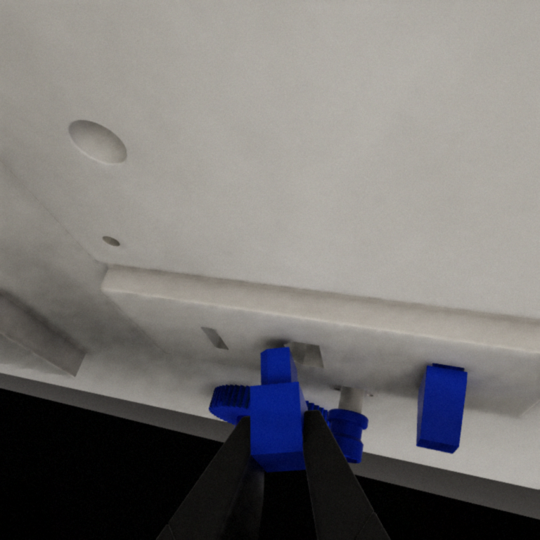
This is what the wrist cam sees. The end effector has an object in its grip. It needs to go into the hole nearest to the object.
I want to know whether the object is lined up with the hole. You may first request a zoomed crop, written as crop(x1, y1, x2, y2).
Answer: crop(170, 250, 410, 490)
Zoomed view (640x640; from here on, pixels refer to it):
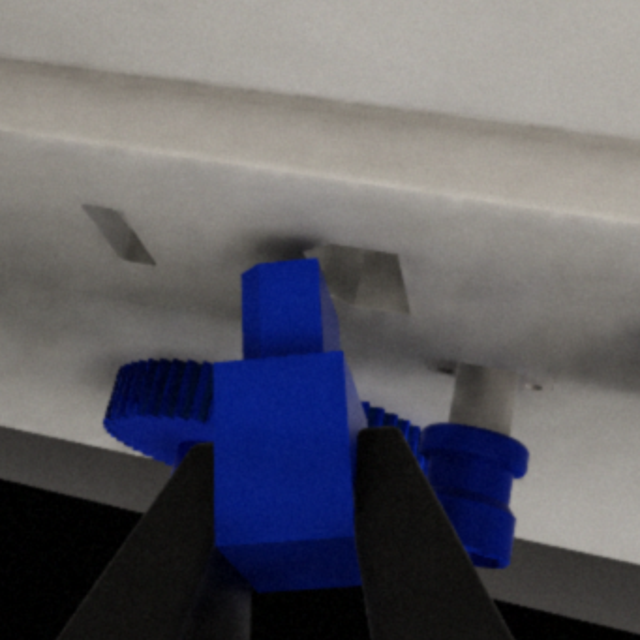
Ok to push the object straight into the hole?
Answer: Not yet. Tilt the object's tail end 15 degrees to the left and 6 degrees away from the viewer, pivoting on its leading end. Shift the object 6 mm to the right and 4 mm away from the viewer. Then push it straight in.
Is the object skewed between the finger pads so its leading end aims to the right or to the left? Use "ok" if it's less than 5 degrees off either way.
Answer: ok
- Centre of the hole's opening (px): (357, 279)
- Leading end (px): (290, 294)
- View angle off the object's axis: 67 degrees
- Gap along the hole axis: 5 mm
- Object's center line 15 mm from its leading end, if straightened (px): (255, 441)
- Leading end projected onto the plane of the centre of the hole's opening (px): (300, 252)
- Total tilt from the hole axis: 16 degrees
